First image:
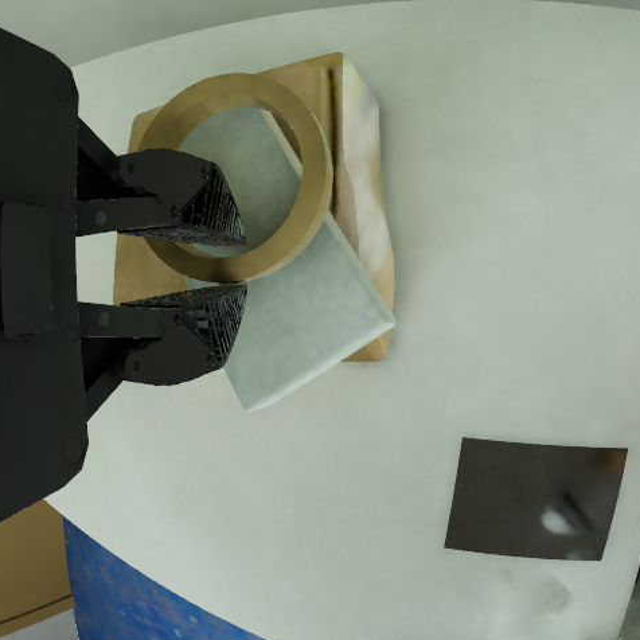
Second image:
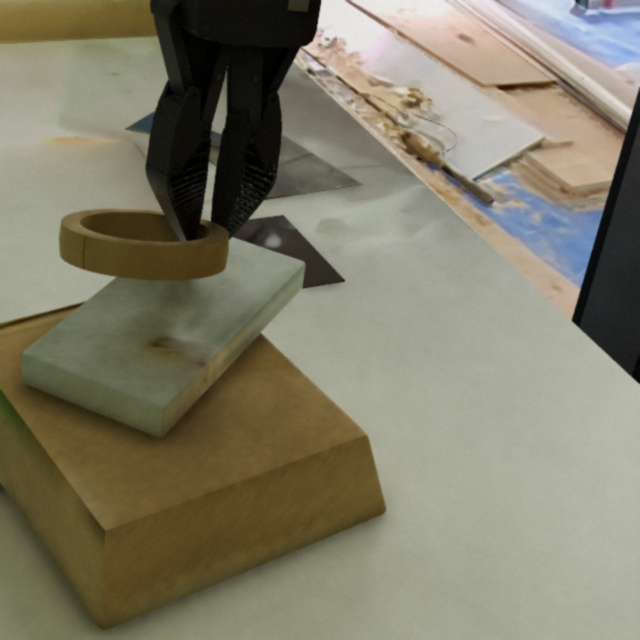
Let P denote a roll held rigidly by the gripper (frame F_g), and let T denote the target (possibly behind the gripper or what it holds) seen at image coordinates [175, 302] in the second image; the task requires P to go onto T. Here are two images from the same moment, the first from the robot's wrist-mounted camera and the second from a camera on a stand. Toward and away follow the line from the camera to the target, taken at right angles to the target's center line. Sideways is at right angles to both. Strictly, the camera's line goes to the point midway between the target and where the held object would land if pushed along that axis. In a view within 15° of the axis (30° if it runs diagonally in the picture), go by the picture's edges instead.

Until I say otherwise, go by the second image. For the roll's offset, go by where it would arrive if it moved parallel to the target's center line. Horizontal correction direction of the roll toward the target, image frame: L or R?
R

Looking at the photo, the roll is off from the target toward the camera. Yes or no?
No

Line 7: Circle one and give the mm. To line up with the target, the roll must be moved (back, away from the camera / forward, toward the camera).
Forward, toward the camera, 8 mm

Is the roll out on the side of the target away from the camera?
Yes

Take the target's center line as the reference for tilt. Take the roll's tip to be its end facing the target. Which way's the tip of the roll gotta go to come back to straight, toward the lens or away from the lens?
Away
